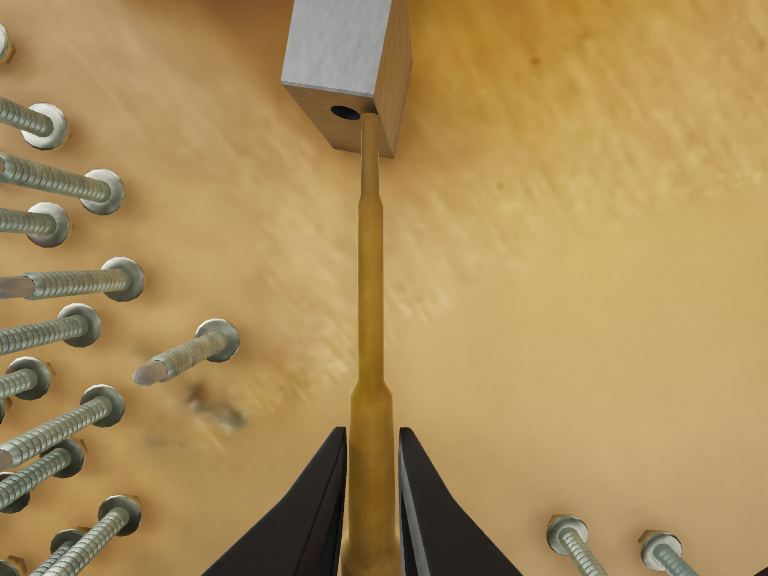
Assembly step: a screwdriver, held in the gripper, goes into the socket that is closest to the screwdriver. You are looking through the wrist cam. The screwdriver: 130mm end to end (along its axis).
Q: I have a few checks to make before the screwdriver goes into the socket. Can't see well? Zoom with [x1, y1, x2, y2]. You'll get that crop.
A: [290, 60, 460, 230]
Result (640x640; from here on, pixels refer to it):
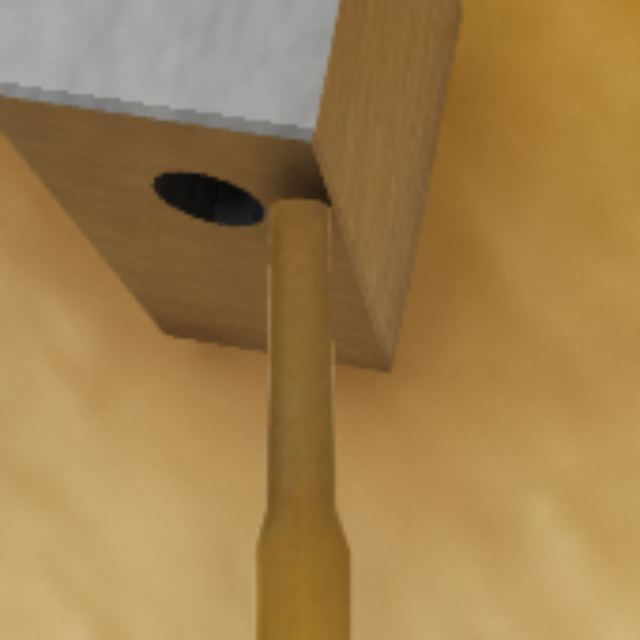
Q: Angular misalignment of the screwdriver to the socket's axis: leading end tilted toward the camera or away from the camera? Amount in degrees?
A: Toward, 4.6 deg
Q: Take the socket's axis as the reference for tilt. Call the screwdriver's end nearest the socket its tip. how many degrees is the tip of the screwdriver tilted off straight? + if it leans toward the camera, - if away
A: +4.6°
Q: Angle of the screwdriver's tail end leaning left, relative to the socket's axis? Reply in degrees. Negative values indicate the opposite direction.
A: -12.1
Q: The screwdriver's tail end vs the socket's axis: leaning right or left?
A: Right
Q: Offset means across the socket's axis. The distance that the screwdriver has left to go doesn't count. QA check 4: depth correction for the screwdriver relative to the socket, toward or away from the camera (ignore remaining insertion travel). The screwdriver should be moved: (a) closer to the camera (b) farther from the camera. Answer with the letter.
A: b
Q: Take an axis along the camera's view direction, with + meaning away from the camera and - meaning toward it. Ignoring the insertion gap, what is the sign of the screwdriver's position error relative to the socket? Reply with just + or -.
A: -
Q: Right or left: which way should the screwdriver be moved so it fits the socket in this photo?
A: left
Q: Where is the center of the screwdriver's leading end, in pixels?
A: [299, 208]
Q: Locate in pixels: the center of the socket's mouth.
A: [209, 200]
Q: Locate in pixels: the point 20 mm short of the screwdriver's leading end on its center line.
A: [302, 559]
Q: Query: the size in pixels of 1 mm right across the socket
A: 16.8
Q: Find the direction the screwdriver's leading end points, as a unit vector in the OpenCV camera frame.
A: [0.00, -0.98, -0.18]
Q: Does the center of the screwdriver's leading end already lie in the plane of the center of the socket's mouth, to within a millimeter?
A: Yes
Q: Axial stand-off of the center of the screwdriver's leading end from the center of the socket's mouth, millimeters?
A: 1 mm
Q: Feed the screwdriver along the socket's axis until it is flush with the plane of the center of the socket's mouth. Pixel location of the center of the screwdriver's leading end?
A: [302, 196]
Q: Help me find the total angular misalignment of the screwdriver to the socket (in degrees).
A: 12.9 deg
